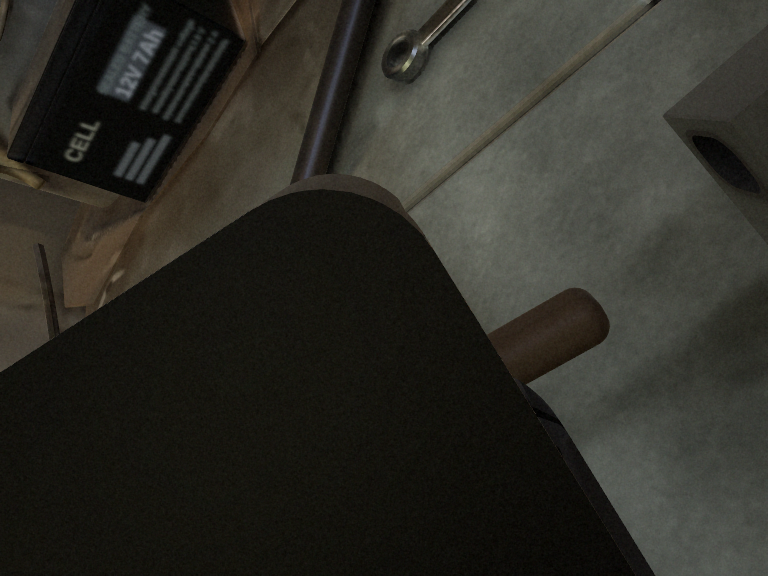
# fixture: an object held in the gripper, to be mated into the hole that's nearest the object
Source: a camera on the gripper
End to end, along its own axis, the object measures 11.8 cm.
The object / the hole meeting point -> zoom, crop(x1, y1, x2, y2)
crop(428, 50, 768, 390)
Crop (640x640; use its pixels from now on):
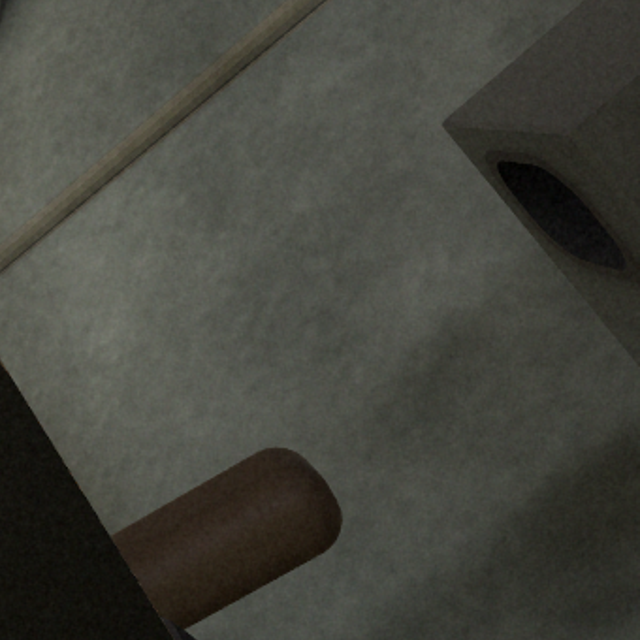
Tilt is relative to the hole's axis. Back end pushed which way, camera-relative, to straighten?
Away from the camera.
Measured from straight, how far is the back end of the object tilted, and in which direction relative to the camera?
5°, toward the camera
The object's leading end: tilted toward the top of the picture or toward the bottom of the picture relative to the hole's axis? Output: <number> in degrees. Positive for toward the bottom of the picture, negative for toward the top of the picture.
10
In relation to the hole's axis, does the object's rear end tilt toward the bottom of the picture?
no
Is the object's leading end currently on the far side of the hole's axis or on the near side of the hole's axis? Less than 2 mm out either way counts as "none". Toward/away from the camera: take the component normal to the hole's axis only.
far side
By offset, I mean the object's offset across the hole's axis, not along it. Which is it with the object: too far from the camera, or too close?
Too far from the camera, 13 mm.
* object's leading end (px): [323, 482]
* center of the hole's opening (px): [559, 214]
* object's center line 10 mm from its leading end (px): [235, 531]
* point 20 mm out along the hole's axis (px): [373, 366]
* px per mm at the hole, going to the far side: 2.9
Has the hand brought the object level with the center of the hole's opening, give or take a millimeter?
no
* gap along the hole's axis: 30 mm
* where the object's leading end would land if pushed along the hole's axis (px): [575, 280]
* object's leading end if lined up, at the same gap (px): [284, 439]
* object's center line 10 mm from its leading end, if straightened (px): [245, 544]
